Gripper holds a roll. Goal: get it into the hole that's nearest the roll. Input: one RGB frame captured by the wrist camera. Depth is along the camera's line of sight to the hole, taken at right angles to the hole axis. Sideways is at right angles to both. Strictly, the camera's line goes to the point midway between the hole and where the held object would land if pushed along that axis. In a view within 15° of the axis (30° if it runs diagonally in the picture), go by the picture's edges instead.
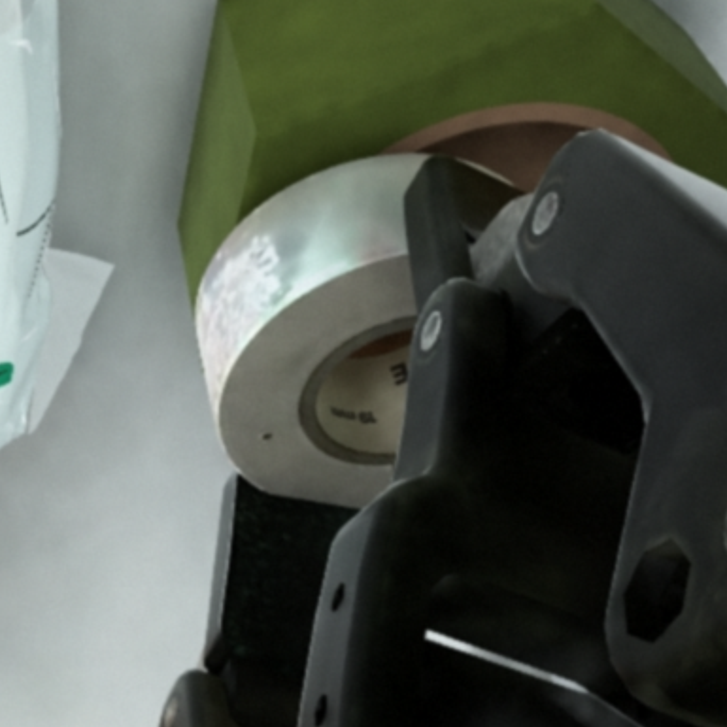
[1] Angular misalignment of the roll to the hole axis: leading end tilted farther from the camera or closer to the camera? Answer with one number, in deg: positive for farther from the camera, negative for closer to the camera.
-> 0
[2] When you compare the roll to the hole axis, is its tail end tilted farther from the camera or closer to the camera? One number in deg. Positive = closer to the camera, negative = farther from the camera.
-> 0
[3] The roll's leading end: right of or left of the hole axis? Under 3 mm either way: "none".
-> Left
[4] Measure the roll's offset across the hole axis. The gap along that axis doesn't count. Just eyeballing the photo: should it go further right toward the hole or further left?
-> It should go further right.
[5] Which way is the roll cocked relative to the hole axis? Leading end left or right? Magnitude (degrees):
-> Left, 1 degree
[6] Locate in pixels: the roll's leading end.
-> [372, 297]
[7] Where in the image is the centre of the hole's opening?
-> [486, 275]
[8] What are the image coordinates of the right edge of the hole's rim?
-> [667, 207]
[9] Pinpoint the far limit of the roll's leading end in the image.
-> [417, 401]
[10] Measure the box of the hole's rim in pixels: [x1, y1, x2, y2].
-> [303, 121, 667, 400]
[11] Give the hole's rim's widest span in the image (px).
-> 381 px
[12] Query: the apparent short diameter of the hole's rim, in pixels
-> 256 px
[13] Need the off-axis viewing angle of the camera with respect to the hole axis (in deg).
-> 47 degrees
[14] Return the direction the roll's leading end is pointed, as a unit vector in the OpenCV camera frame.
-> [-0.17, -0.69, 0.70]
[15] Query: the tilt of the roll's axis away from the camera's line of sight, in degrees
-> 46 degrees
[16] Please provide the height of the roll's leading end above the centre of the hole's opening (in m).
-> 0.0011 m
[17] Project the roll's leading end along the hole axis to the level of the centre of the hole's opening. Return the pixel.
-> [371, 292]
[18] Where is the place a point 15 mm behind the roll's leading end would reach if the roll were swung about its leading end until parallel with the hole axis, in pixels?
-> [396, 369]
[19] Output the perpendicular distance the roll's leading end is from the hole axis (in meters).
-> 0.0180 m
